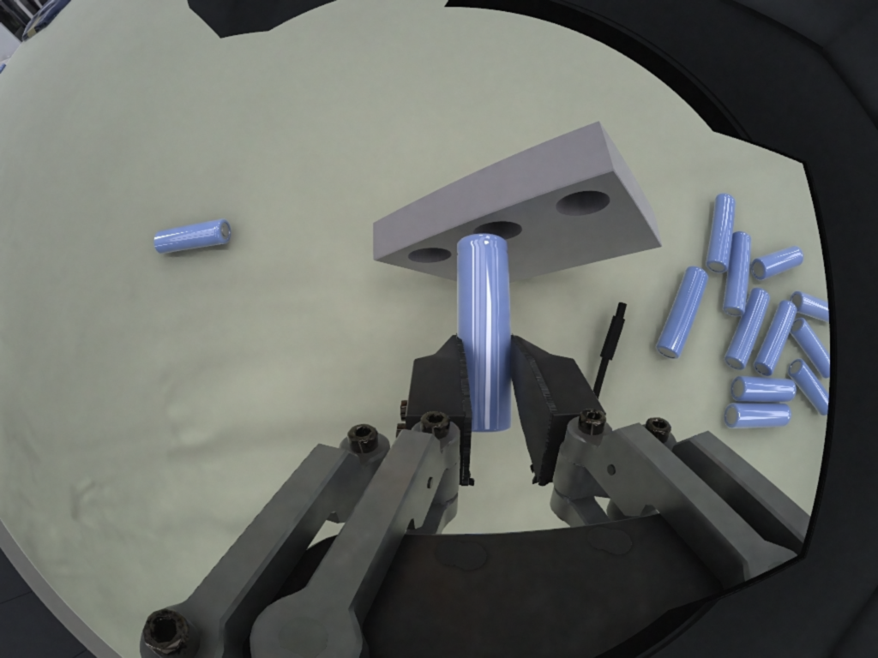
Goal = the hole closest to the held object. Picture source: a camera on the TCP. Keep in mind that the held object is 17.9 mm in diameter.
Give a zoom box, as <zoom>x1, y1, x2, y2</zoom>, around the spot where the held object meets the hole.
<zoom>330, 110, 630, 410</zoom>
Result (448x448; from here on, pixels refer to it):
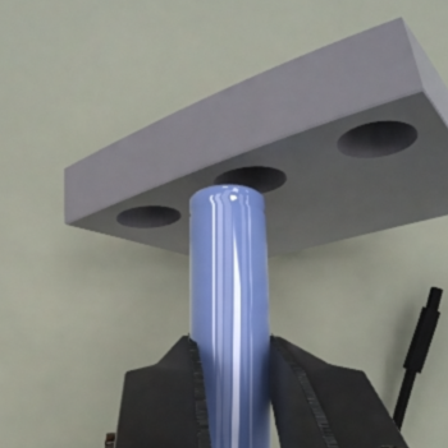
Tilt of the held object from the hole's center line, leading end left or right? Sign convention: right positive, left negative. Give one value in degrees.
4
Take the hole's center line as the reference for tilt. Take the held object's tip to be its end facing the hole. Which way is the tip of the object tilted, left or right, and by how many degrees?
Right, 4 degrees
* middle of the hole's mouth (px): [249, 181]
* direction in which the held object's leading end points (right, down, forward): [0.01, -0.99, 0.15]
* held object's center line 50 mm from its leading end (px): [230, 409]
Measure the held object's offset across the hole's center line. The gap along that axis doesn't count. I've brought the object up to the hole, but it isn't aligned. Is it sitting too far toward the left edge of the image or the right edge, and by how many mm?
The left edge, 6 mm
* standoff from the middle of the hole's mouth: 8 mm
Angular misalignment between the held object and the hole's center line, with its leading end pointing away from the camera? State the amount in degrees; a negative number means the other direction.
1
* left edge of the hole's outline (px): [212, 185]
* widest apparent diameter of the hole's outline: 74 px
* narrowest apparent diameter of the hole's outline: 28 px
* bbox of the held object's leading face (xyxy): [189, 182, 264, 210]
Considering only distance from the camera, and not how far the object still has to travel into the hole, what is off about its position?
It is too close to the camera
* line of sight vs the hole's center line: 67°
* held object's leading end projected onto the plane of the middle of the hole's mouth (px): [223, 167]
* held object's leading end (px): [226, 197]
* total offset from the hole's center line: 12 mm
